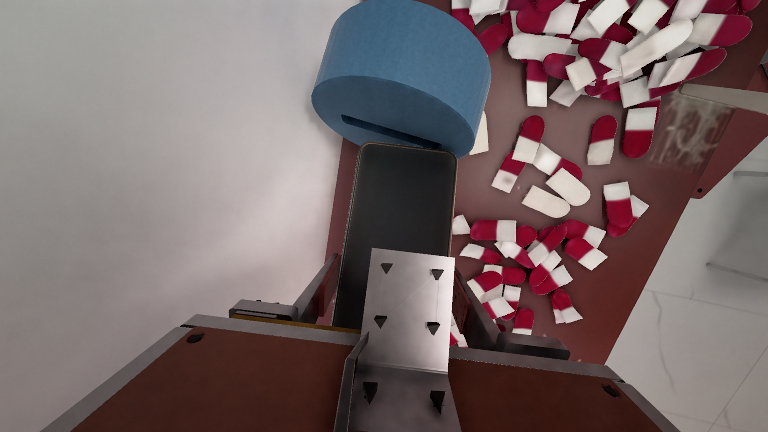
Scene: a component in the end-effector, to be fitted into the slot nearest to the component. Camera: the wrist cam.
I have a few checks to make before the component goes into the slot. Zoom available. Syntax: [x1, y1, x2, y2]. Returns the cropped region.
[290, 60, 570, 340]
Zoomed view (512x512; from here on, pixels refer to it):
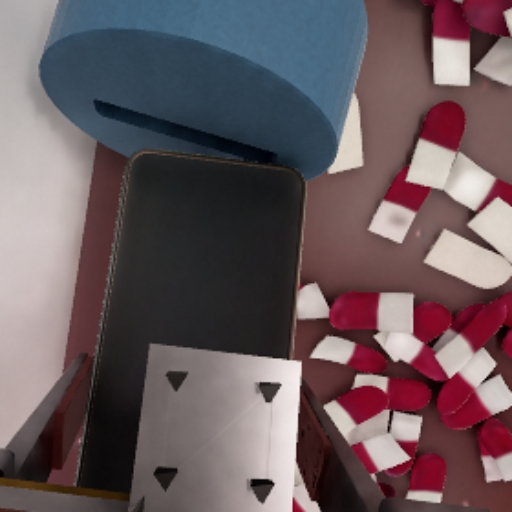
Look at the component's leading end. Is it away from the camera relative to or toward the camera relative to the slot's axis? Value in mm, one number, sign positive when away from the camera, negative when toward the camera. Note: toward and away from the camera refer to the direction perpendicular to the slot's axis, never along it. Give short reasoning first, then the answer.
Leading end at [217, 161], slot at [185, 133]
Gap along the axis ≈ 6.5 mm
Pushed straight in, it lands at [221, 147]
Its miss has a component of 3.4 px away from the camera
Scale that way ≈ 0.9 px/mm
Offset = 3.4 / 0.9 = 3.8 mm
Final answer: +3.8
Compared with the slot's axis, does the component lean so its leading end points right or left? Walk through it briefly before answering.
Leading end at [217, 161]
50 mm back along its center line: [203, 270]
If it were straight, that would be at [187, 268]
The difference has a component of 15.3 px right
At about 2.3 px/mm, that's 15.3 / 2.3 = 6.7 mm
Its tail end leans asin(6.7 / 50) = 8° that way, so its leading end points left
Final answer: Left
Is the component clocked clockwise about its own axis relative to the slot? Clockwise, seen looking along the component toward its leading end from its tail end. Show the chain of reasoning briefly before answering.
Across its leading end, its midline runs from [140, 151] to [294, 171]
Matched to the slot, that would run from [140, 149] to [292, 173]
So it's rolled about 4° counterclockwise
Final answer: No
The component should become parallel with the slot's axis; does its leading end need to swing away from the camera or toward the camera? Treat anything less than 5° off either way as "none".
Toward
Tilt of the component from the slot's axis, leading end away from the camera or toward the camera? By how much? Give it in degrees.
7° away
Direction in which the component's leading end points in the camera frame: [0.13, -0.98, 0.16]
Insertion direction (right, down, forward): [0.27, -0.96, 0.04]
